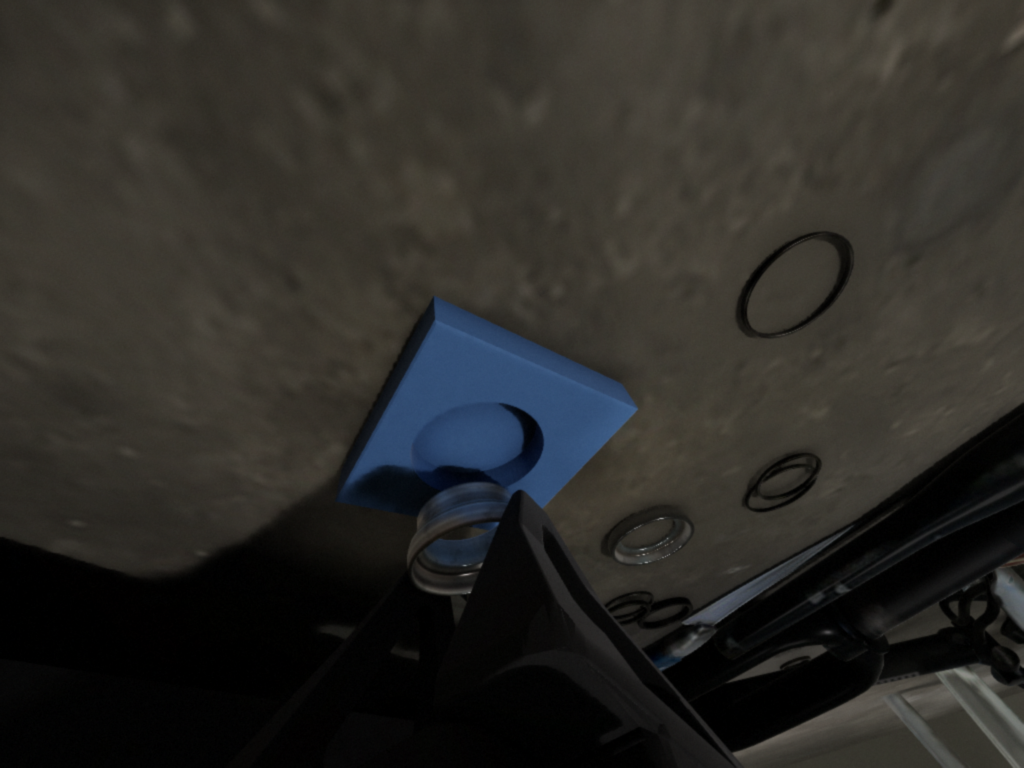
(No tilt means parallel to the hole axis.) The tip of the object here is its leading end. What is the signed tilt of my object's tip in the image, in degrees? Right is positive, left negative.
-5°
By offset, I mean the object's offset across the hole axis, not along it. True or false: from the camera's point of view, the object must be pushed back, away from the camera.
False
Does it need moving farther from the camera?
No.
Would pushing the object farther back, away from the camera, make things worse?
Yes
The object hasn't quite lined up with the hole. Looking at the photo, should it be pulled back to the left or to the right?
It should be pulled back to the right.
